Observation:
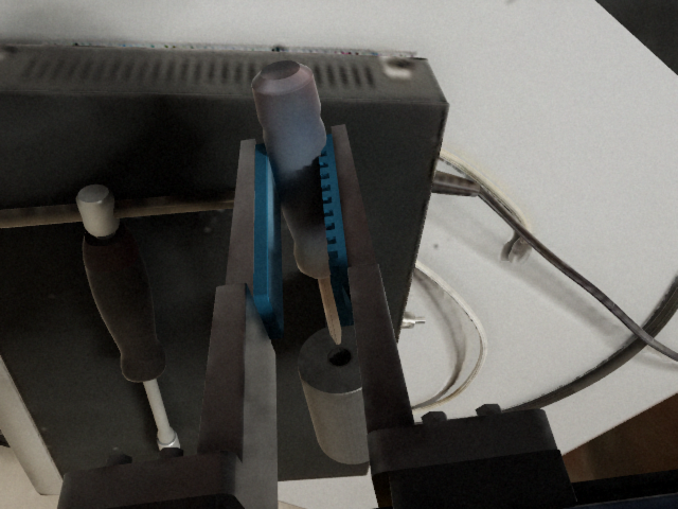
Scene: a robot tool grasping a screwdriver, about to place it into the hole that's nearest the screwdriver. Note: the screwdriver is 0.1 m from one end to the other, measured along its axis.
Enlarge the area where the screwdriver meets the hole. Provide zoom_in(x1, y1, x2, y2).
zoom_in(260, 280, 370, 390)
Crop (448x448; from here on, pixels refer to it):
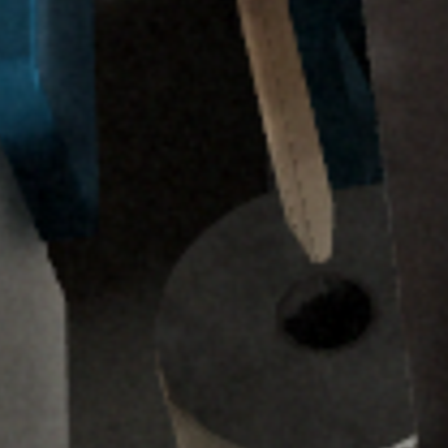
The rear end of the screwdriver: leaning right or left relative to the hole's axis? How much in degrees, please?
left, 1°
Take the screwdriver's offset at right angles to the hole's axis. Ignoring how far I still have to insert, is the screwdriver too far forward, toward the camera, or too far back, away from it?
It's too far back.
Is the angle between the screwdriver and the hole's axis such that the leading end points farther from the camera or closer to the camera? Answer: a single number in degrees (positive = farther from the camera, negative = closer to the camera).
1
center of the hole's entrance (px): (327, 313)
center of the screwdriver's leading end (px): (319, 256)
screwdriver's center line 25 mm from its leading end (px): (275, 57)
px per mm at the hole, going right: 11.9
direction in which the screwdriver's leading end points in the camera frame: [0.13, 0.71, 0.69]
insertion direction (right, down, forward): [0.12, 0.73, 0.67]
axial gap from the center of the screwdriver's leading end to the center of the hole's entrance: 4.7 mm
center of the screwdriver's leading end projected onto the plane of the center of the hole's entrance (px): (326, 291)
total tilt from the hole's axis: 2°
